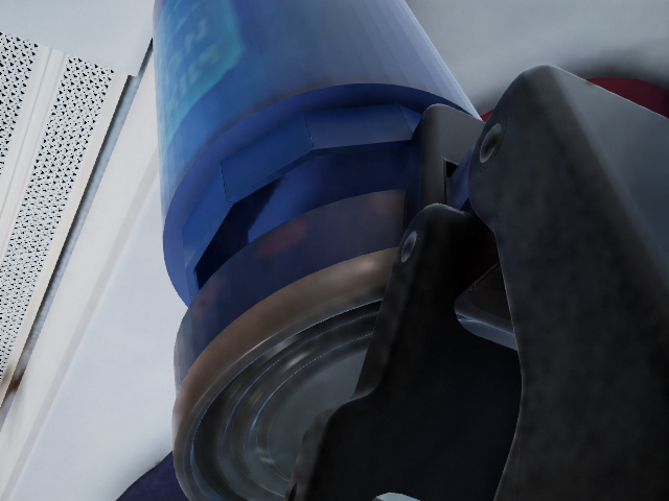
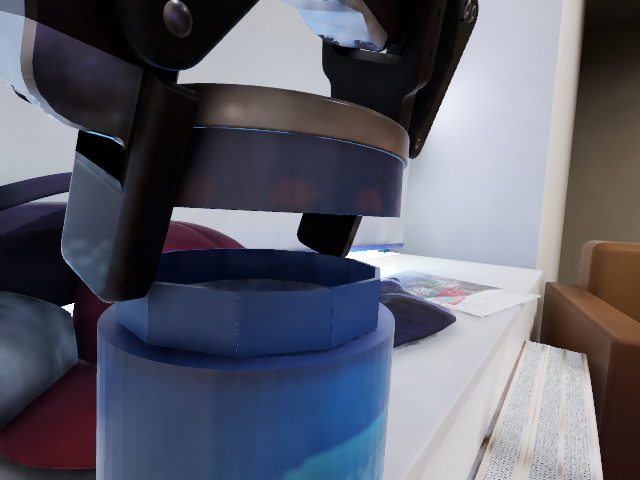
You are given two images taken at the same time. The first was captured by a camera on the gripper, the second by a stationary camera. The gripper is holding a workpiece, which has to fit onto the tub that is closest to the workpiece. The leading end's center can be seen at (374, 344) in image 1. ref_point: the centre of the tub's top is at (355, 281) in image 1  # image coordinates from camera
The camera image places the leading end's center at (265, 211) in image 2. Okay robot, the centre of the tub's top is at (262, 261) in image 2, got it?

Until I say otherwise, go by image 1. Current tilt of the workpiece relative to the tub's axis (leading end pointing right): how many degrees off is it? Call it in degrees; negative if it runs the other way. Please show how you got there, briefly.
Leading end at (374, 344)
10 mm back along its center line: (389, 388)
If it were straight, that would be at (389, 388)
The difference has a component of 0.2 px right
At about 5.68 px/mm, that's 0.2 / 5.68 = 0.0 mm
Its tail end leans asin(0.0 / 10) = 0° that way
=> 0
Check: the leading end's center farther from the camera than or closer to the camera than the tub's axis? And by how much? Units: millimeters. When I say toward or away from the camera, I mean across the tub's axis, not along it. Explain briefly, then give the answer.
Image 1: leading end at (374, 344), tub at (355, 281)
Image 2: leading end at (265, 211), tub at (262, 261)
Let g be the gap along the axis, d the offset away from image 1's camera, and s the offset to the right in image 1
s ≈ -0.2 mm
In image 1 it looks 12.3 mm out along the axis: 0.74 g + 0.67 d = 12.3
In image 2 it looks 14.0 mm out along the axis: 0.99 g + 0.15 d + 0.01 s = 14.0
Solving: g = 13.6 mm, d = 3.3 mm
=> 3.3 mm farther
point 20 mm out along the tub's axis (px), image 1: (381, 361)
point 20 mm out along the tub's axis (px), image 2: (264, 187)
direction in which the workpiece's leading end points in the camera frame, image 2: [-0.05, 1.00, 0.08]
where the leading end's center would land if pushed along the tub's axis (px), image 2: (264, 259)
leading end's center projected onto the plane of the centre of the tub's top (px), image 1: (357, 291)
